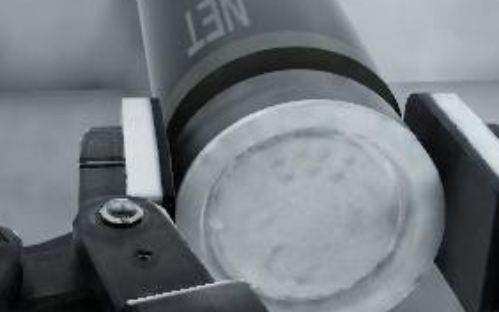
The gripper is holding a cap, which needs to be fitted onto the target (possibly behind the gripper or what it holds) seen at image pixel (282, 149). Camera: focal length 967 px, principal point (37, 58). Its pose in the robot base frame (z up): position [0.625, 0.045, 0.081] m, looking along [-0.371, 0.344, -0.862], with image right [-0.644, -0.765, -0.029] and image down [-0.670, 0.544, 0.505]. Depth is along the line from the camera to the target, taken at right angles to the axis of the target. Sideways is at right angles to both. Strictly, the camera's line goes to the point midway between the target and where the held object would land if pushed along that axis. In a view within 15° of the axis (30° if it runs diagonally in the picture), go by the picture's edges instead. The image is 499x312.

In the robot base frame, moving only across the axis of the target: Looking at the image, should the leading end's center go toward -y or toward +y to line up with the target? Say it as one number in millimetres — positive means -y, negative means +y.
+0.6

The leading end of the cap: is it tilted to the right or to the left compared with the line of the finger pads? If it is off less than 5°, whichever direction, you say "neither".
neither

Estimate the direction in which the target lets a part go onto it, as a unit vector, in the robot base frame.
[0.00, 0.00, -1.00]

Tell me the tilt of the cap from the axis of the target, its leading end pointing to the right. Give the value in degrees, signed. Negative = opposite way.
-3

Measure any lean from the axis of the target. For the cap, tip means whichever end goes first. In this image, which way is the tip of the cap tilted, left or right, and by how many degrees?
Left, 3 degrees

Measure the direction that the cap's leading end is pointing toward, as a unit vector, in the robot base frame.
[-0.13, 0.10, -0.99]

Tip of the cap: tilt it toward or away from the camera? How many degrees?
Toward, 9°

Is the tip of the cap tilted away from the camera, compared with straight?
Yes

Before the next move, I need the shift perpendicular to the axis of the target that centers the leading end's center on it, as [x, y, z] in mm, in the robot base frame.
[0.1, -0.6, 0.0]
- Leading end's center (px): (289, 185)
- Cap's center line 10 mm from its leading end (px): (303, 216)
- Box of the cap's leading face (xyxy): [165, 70, 417, 290]
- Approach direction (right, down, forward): [0.03, -0.51, 0.86]
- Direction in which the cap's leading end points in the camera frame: [0.04, -0.36, 0.93]
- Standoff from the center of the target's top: 9.2 mm
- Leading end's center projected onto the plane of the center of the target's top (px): (279, 152)
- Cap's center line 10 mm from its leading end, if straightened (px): (302, 225)
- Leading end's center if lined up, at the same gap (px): (292, 182)
